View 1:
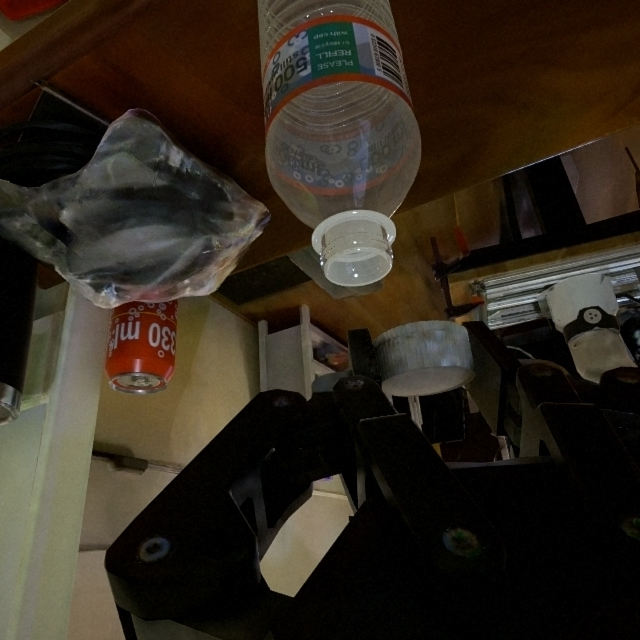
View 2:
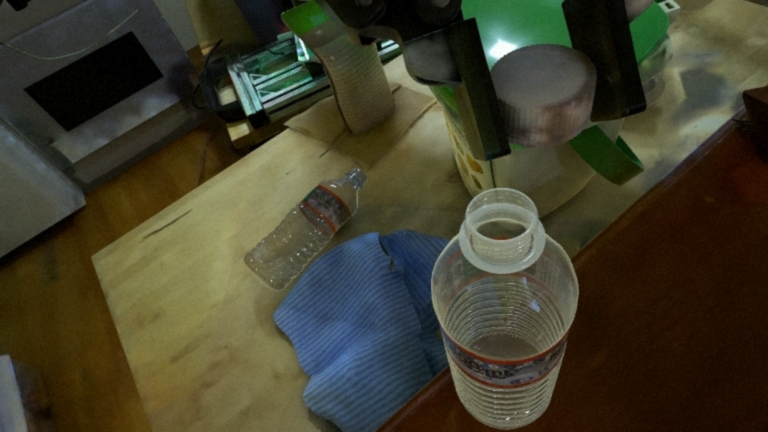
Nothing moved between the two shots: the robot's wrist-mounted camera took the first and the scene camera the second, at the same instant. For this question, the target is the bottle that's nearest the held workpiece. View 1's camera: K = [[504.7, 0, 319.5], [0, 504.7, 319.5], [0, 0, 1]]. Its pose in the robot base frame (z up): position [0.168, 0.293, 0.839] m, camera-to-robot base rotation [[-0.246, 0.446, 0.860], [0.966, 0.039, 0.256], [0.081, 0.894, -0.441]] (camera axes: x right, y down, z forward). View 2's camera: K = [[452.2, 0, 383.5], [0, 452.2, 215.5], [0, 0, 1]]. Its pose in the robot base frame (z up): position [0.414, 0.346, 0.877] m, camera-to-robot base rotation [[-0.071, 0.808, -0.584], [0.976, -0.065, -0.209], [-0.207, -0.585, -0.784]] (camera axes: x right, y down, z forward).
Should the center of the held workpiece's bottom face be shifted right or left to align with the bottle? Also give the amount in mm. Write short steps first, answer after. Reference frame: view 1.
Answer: Leading end at (418, 339), bottle at (358, 269)
Gap along the axis ≈ 34.0 mm
Pushed straight on, it lands at (402, 251)
Its miss has a component of 46.8 px right
Scale that way ≈ 2.81 px/mm
Offset = 46.8 / 2.81 = 16.7 mm
Answer: left, 16.7 mm
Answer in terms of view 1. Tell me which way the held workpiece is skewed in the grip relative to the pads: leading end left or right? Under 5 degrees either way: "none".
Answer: none
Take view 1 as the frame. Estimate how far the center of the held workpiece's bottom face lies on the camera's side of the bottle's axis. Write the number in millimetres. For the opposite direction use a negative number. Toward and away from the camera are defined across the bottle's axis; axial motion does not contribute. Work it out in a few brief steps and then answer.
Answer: View 1: leading end at (418, 339), bottle at (358, 269)
View 2: leading end at (537, 113), bottle at (500, 214)
Let g be the gap along the axis, d the offset away from view 1's camera, and s the offset to the right in view 1
s ≈ 16.7 mm
In view 1 it looks 25.0 mm out along the axis: 0.85 g + 0.52 d - 0.03 s = 25.0
In view 2 it looks 31.4 mm out along the axis: 0.59 g - 0.71 d + 0.4 s = 31.4
Solving: g = 34.0 mm, d = -6.6 mm
Answer: 6.6
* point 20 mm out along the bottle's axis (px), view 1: (364, 318)
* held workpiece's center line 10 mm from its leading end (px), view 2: (539, 87)
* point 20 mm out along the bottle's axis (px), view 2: (500, 178)
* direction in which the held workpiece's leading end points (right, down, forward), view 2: [0.21, 0.57, 0.79]
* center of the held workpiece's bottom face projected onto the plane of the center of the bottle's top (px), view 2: (532, 183)
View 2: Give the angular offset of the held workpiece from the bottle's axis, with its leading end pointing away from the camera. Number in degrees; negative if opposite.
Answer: 1
